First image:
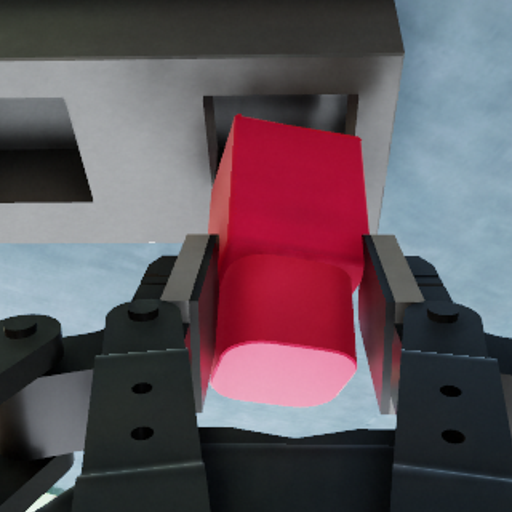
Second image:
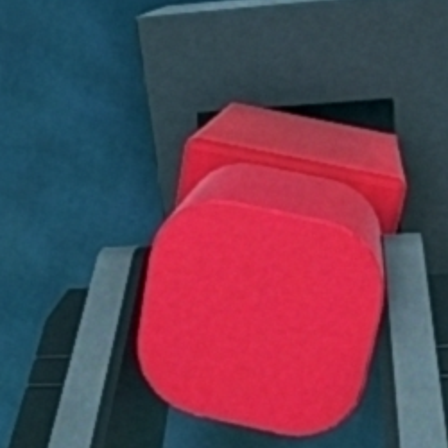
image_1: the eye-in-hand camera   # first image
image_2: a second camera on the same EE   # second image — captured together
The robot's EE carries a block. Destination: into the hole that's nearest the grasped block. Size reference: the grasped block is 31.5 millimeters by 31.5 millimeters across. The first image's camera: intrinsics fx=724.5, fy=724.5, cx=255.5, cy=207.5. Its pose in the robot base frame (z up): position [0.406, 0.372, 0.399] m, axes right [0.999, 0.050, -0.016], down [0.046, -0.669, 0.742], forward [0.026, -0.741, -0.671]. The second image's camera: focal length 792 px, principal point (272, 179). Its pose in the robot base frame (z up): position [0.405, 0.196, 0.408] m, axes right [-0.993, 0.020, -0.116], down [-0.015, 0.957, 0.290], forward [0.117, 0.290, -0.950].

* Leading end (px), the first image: (282, 167)
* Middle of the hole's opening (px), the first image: (280, 151)
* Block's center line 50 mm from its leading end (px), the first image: (282, 343)
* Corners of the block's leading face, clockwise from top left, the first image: (235, 112), (362, 136), (322, 213), (210, 194)
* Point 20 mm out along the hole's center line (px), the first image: (281, 209)
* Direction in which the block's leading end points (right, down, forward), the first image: [0.02, -0.78, 0.62]
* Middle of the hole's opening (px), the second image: (301, 199)
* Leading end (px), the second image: (297, 199)
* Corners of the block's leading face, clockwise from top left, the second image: (229, 101), (397, 134), (362, 293), (202, 259)
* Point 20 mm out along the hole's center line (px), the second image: (292, 236)
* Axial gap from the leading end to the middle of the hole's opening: 4 mm
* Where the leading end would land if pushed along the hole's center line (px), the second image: (298, 192)
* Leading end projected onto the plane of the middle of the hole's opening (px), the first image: (282, 156)
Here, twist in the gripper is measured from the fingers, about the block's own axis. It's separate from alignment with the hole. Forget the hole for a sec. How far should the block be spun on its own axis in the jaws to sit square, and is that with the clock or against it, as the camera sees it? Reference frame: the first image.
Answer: 15 degrees against the clock
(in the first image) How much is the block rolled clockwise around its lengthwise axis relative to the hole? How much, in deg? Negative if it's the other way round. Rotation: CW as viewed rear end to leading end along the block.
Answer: 15
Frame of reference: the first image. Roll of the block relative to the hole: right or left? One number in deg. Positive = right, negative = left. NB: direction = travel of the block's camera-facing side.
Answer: 15
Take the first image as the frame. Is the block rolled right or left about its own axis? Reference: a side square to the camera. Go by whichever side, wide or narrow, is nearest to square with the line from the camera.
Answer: Right
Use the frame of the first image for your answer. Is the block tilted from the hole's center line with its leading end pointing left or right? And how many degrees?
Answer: Right, 1 degree
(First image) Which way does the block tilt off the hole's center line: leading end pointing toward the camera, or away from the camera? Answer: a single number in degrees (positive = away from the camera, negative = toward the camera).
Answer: -4
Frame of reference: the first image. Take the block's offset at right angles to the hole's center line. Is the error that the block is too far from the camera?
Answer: Yes
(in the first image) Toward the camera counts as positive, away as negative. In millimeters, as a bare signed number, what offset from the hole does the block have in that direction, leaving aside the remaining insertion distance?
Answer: -2
